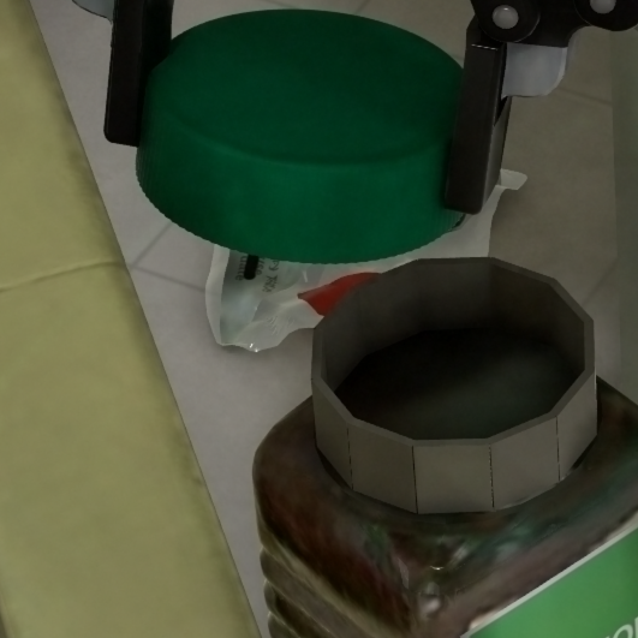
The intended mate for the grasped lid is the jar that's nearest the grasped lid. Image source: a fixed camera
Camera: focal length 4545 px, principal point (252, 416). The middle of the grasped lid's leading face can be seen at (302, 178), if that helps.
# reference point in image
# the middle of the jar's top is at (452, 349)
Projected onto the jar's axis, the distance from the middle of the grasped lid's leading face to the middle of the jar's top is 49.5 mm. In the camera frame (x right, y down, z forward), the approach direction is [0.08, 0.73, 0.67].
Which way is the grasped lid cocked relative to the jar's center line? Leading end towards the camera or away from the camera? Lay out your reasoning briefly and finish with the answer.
If it were straight, the grasped lid would be seen about 51° from end-on
It's seen about 61° from end-on
Its back end leans 61 - 51 = 10° away from the camera, so its leading end points towards the camera
Answer: towards
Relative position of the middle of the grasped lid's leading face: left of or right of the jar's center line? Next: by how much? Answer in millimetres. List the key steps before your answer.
Leading end at (302, 178), jar at (452, 349)
Gap along the axis ≈ 49.5 mm
Pushed straight on, it lands at (319, 363)
Its miss has a component of 133.9 px left
Scale that way ≈ 4.85 px/mm
Offset = 133.9 / 4.85 = 27.6 mm
Answer: 27.6 mm left
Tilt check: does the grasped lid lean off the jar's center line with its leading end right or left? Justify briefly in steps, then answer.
Leading end at (302, 178)
20 mm back along its center line: (311, 90)
If it were straight, that would be at (295, 100)
The difference has a component of 16.8 px right
At about 5.1 px/mm, that's 16.8 / 5.1 = 3.3 mm
Its back end leans asin(3.3 / 20) = 9° that way, so its leading end points left
Answer: left
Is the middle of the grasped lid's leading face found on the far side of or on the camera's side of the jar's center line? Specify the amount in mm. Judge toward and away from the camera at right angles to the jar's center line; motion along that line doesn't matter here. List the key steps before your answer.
Leading end at (302, 178), jar at (452, 349)
Gap along the axis ≈ 49.5 mm
Pushed straight on, it lands at (319, 363)
Its miss has a component of 3.4 px towards the camera
Scale that way ≈ 3.23 px/mm
Offset = 3.4 / 3.23 = 1.1 mm
Answer: 1.1 mm to the camera's side
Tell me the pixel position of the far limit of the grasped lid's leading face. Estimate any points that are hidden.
(293, 97)
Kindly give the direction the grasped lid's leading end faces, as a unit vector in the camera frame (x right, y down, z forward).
[-0.08, 0.84, 0.54]
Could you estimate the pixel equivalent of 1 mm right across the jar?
4.9
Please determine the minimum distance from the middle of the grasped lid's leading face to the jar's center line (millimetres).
27.6
